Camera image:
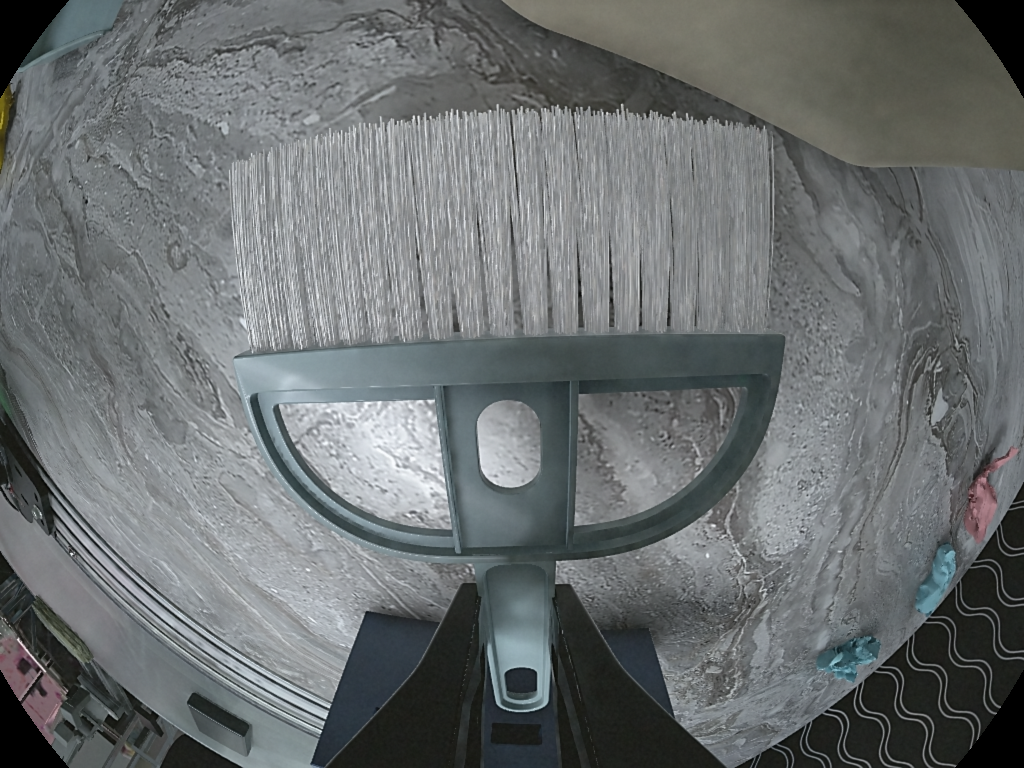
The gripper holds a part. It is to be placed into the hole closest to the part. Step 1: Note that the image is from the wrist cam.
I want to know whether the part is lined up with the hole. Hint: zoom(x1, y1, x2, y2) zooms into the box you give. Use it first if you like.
zoom(450, 548, 670, 768)
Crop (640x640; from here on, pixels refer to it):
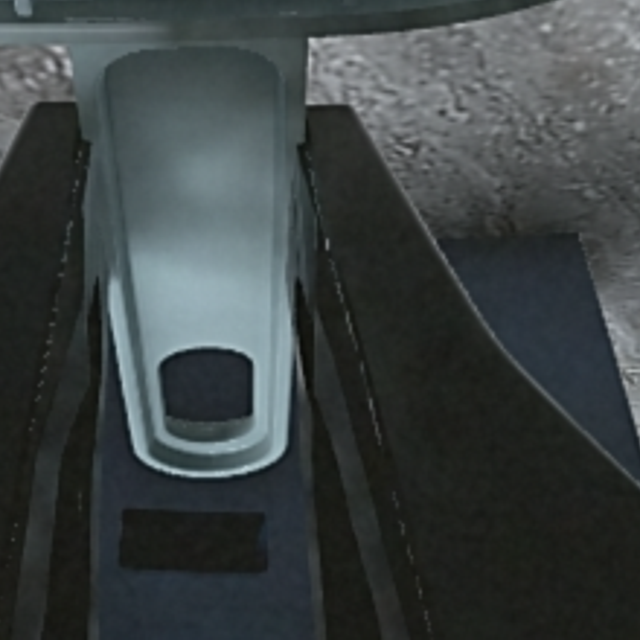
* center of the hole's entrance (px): (193, 541)
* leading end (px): (212, 452)
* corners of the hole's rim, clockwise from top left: (121, 507), (266, 512), (268, 572), (117, 568)
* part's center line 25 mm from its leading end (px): (203, 356)
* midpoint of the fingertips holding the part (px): (197, 169)
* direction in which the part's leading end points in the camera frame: [0.05, 0.94, 0.33]
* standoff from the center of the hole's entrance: 26 mm
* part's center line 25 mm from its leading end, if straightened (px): (235, 350)
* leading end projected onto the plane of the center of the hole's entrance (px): (194, 530)
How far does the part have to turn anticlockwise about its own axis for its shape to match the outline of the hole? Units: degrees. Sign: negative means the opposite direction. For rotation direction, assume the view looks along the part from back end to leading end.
-1
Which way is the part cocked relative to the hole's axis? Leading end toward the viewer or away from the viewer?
away
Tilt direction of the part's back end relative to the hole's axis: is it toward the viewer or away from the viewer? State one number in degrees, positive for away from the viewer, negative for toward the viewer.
-3
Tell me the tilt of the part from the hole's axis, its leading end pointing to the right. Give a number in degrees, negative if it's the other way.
7
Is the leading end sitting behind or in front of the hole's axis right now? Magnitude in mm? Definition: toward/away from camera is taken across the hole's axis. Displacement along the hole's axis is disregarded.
2 mm behind
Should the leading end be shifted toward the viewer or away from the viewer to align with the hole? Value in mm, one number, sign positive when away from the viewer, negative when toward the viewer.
-2
